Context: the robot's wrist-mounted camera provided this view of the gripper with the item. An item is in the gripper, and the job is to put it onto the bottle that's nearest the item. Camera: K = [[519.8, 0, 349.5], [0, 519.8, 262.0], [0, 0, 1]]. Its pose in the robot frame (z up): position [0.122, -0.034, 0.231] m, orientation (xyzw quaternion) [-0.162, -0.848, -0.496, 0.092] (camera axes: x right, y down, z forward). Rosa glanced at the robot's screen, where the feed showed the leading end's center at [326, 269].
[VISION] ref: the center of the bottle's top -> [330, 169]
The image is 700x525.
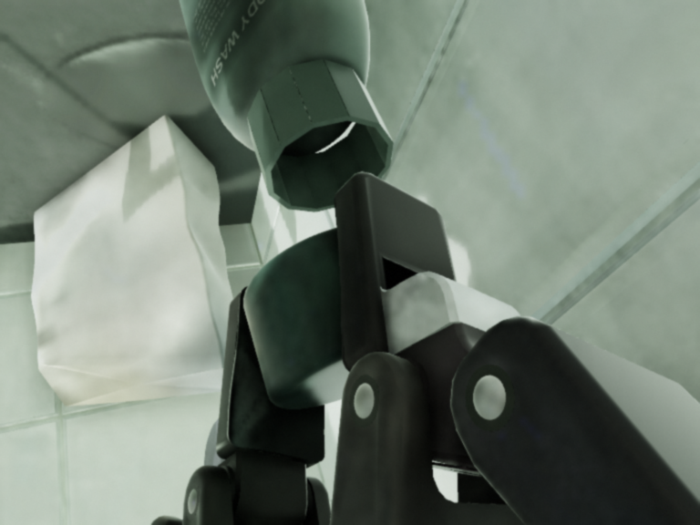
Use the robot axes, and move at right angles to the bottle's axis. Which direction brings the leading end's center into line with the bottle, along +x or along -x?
-x
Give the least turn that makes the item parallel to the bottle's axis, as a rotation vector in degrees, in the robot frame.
[6, 0, 0]
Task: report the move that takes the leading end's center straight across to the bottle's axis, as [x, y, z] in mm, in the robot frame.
[-9.0, 4.7, 0.0]
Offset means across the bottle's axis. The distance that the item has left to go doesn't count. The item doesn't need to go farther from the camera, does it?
Yes, it does.
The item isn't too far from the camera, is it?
No, it isn't.
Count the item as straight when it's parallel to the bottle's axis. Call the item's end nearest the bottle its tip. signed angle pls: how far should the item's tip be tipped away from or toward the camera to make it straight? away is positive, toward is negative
+6°
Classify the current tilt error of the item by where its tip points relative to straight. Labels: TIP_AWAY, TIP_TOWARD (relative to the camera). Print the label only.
TIP_TOWARD
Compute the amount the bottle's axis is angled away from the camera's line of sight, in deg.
50
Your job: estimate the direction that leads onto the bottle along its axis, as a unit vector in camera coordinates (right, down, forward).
[-0.32, -0.81, 0.49]
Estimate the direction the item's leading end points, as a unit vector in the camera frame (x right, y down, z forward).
[-0.33, -0.86, 0.40]
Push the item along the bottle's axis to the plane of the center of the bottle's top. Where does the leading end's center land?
[290, 170]
